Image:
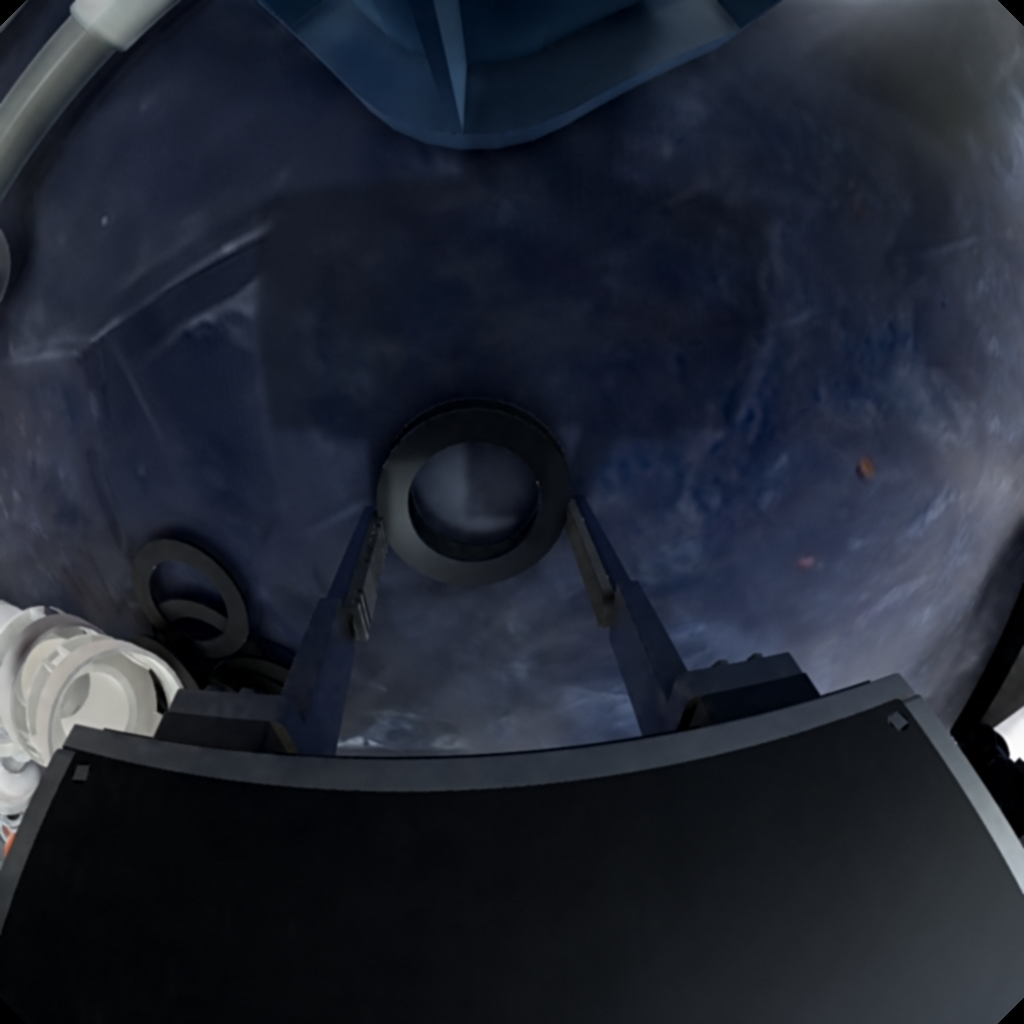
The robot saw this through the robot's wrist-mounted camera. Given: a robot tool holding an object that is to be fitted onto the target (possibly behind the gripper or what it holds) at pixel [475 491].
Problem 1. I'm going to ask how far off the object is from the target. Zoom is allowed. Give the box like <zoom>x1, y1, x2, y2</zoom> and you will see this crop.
<zoom>290, 310, 630, 650</zoom>
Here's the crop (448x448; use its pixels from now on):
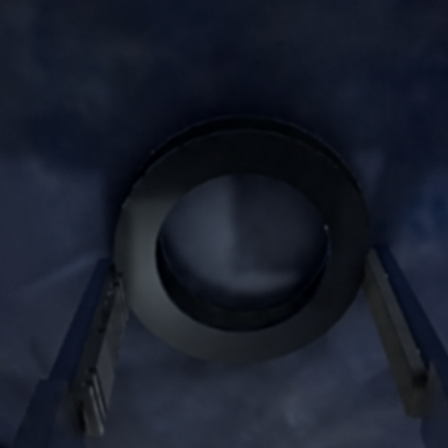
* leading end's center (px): (242,253)
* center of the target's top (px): (244,239)
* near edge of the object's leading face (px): (252,129)
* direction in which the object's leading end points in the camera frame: [-0.13, -0.45, 0.88]
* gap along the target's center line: 4.5 mm
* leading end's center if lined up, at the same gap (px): (243,247)
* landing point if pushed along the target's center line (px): (243,245)
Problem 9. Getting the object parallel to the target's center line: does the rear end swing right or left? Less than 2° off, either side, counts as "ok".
left
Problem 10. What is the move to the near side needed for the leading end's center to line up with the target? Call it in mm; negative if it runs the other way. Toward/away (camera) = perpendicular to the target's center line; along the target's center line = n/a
1.9
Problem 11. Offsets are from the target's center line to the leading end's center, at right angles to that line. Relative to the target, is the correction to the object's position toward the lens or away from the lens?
Toward the lens
